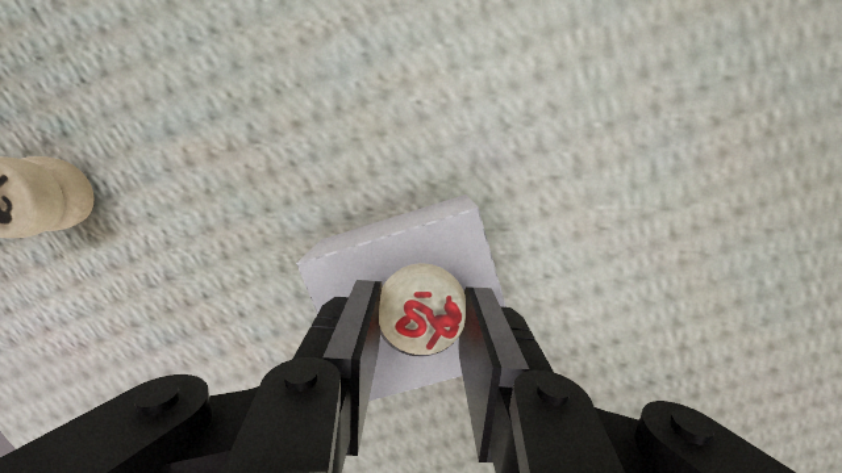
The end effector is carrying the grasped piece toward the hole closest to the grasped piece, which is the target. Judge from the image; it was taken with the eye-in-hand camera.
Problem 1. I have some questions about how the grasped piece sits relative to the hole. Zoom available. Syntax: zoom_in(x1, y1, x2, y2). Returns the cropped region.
zoom_in(330, 190, 570, 430)
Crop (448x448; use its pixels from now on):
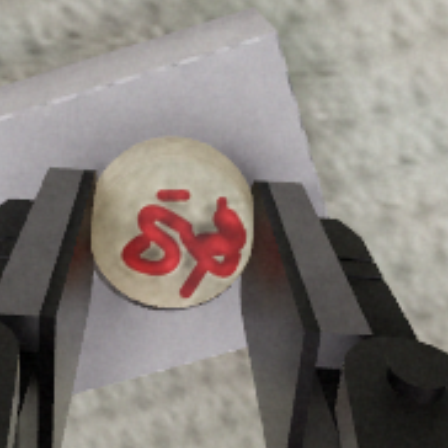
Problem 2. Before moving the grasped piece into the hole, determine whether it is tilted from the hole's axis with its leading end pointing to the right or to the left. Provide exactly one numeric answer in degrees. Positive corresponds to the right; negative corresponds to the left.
0
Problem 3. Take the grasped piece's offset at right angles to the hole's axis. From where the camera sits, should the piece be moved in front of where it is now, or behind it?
behind
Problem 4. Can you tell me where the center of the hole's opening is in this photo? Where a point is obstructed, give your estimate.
[168, 236]
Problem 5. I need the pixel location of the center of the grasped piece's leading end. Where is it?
[171, 205]
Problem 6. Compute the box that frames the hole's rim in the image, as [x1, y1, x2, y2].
[84, 156, 252, 311]
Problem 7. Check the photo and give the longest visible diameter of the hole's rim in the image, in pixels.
169 px
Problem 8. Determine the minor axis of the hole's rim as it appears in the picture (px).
154 px
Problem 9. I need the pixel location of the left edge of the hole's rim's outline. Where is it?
[83, 236]
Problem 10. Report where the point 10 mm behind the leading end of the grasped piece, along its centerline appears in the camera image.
[172, 234]
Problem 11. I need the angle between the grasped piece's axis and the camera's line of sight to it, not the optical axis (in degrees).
24°
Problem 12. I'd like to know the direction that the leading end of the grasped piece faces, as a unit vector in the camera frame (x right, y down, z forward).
[0.00, -0.24, 0.97]
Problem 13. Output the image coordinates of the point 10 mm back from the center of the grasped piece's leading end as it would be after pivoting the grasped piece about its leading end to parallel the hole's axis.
[171, 234]
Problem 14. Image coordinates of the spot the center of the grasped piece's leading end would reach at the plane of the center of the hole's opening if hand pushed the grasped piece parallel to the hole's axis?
[171, 201]
